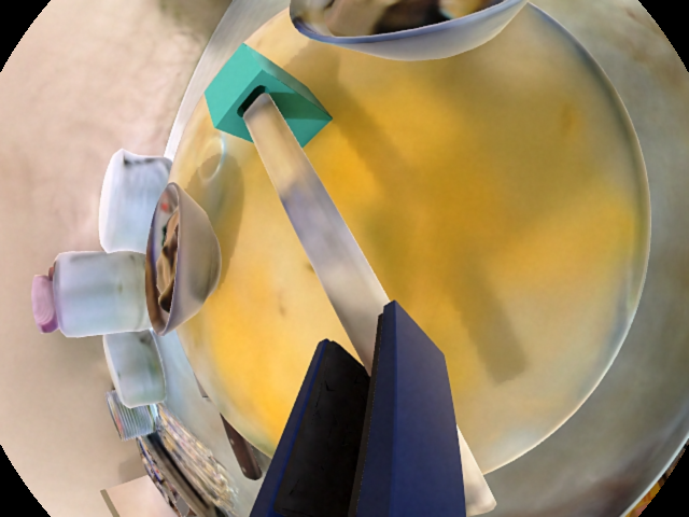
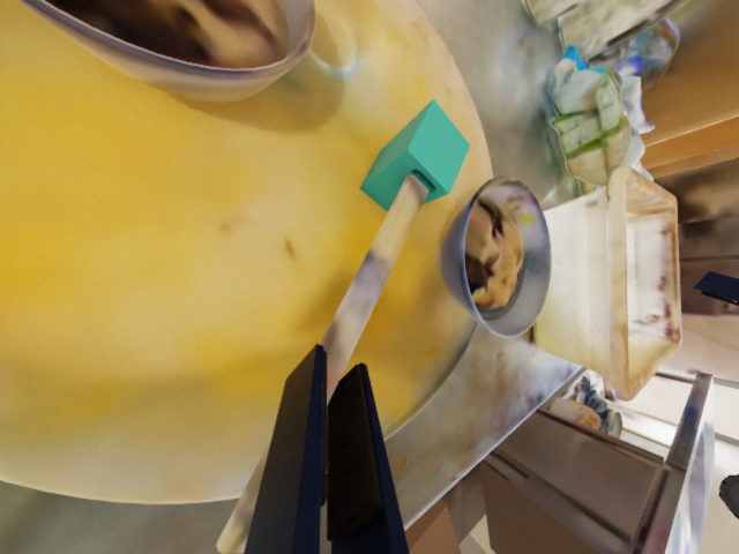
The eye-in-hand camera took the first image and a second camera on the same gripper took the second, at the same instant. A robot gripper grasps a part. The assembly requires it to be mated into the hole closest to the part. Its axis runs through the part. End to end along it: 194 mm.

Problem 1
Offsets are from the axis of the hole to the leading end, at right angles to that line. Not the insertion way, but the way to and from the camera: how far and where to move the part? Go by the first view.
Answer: 2.6 mm closer to the camera
